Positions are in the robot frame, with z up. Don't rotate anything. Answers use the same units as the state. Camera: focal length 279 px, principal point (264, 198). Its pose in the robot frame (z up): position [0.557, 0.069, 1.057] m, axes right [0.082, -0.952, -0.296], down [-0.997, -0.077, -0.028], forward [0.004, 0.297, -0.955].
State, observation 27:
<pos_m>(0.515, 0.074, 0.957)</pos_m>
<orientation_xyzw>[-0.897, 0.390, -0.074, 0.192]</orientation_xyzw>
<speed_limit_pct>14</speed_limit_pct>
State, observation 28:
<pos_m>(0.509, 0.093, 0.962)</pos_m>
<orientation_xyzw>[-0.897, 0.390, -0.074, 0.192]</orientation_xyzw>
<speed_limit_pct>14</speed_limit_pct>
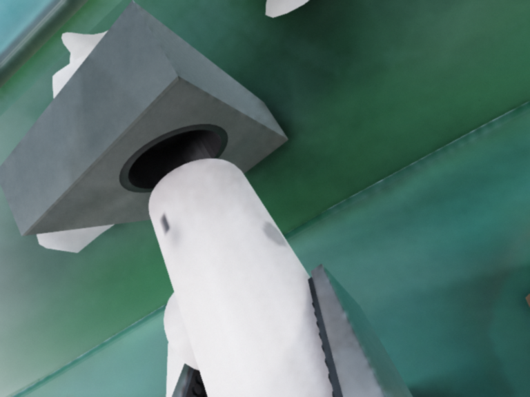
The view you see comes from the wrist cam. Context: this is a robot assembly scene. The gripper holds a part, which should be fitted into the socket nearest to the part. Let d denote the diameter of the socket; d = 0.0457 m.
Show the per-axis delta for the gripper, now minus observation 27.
(-0.006, 0.019, 0.005)
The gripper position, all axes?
(0.509, 0.093, 0.962)
